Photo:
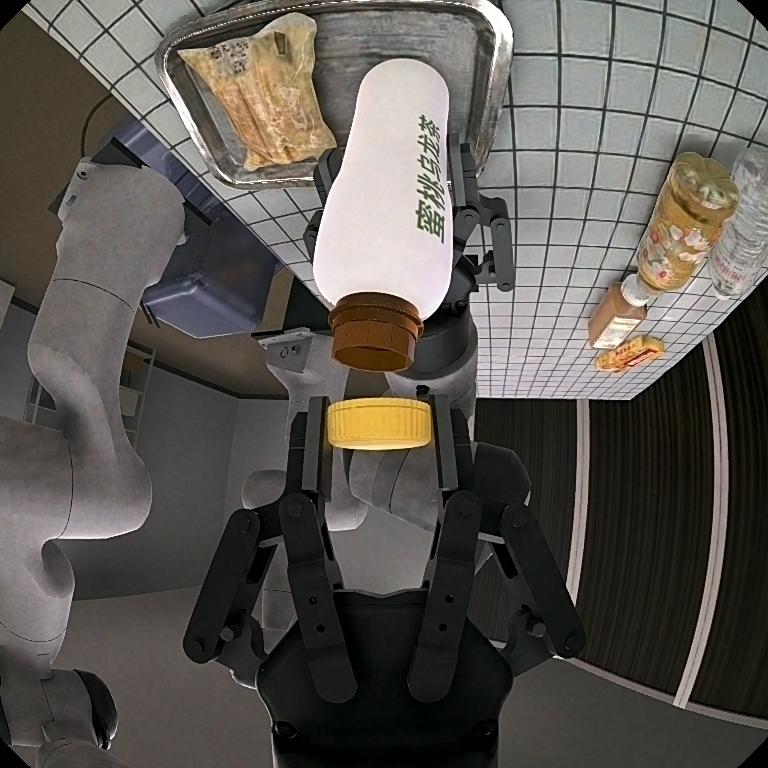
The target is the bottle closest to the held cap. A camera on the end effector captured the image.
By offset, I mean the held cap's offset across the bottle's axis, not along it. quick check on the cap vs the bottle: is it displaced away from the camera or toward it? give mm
toward the camera, 4 mm
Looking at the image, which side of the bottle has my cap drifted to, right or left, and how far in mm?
Right, 5 mm
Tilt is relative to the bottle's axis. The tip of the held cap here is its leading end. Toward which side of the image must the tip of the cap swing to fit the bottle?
Right
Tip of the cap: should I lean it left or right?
Right.
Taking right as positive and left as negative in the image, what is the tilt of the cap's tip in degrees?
-6°
